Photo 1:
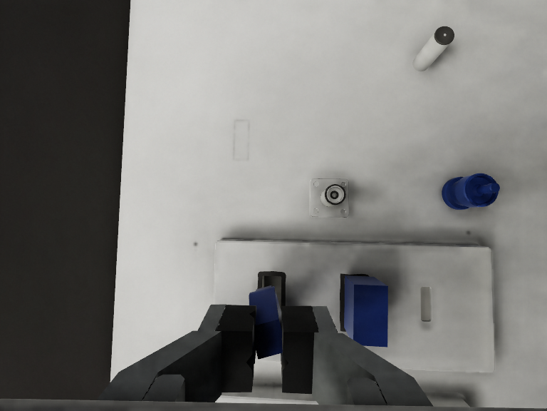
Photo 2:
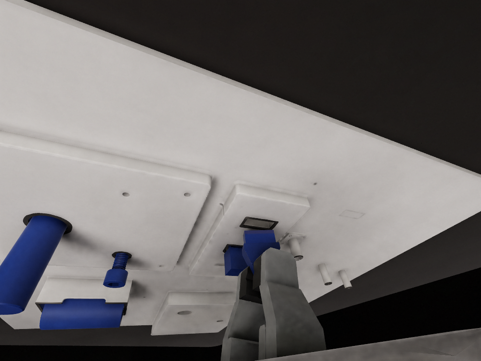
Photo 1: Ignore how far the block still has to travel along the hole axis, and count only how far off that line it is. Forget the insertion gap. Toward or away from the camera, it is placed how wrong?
Too far away from the camera
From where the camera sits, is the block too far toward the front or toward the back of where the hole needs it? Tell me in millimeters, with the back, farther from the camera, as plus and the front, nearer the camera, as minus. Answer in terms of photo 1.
+2.1 mm
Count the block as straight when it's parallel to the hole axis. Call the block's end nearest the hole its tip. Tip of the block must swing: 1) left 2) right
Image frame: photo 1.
2
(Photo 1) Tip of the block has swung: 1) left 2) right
1
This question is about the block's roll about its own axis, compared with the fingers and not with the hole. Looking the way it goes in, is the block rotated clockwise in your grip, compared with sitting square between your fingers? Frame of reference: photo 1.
No
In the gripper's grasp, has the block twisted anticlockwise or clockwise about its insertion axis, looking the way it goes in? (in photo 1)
Anticlockwise
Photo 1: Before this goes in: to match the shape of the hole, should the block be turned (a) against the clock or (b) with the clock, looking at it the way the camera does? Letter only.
b
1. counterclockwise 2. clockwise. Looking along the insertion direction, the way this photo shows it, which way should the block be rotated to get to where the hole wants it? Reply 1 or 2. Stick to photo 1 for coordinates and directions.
2
